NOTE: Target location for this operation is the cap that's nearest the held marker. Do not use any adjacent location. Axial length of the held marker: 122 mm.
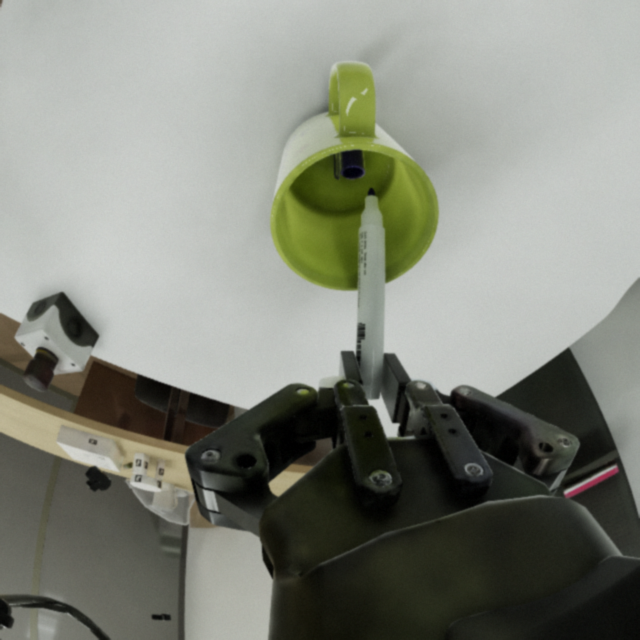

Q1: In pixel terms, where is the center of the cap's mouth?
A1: [353, 173]
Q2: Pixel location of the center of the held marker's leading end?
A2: [371, 187]
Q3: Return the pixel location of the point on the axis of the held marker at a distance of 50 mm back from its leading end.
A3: [371, 265]
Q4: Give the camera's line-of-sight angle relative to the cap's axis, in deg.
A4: 56°
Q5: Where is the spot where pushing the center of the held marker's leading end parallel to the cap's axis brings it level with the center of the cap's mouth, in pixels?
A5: [369, 172]
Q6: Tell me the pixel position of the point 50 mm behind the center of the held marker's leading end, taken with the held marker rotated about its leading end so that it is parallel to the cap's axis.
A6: [377, 265]
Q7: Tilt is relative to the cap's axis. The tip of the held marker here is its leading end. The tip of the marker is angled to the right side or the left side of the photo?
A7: It is angled to the right side.
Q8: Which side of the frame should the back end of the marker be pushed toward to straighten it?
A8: Right
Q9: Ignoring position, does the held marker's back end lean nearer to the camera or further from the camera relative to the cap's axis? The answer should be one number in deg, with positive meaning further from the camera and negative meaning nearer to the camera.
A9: -1
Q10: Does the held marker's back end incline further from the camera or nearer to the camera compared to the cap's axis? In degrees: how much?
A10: Nearer, 1°
